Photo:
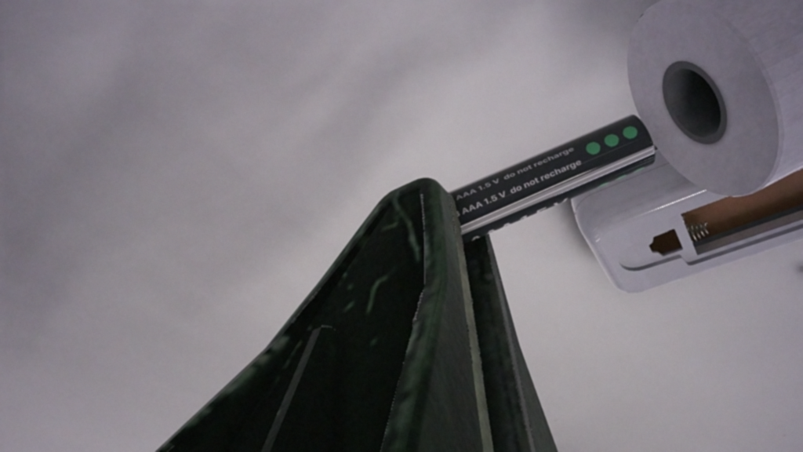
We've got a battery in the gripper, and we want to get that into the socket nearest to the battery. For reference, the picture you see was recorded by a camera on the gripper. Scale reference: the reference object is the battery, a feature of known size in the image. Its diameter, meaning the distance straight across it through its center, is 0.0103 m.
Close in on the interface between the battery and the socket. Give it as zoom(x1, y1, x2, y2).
zoom(350, 0, 760, 410)
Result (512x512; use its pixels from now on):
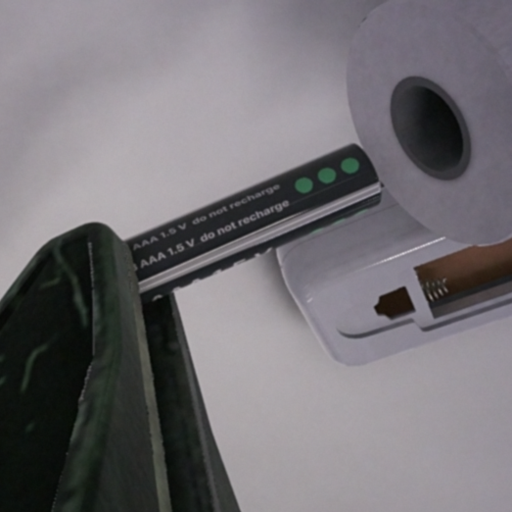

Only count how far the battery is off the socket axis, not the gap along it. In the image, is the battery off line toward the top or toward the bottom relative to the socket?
Toward the bottom

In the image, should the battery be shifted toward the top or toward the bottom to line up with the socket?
Toward the top

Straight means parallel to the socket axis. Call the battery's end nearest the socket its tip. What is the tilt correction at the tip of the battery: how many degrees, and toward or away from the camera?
10° away from the camera

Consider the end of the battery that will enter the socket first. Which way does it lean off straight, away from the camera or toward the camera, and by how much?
Toward the camera, 10°

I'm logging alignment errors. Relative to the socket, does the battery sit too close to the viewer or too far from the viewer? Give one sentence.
It sits too close to the viewer.

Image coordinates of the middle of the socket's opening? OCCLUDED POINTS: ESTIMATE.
(428, 129)

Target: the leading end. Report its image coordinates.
(366, 172)

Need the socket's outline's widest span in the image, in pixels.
93 px

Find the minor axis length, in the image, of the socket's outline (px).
57 px

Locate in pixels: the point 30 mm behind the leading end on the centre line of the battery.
(179, 252)

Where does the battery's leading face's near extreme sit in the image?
(377, 167)

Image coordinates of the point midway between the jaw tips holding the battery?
(50, 296)

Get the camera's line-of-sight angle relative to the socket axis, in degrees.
57 degrees

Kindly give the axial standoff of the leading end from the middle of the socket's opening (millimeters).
13 mm

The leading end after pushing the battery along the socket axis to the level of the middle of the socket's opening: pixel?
(441, 134)
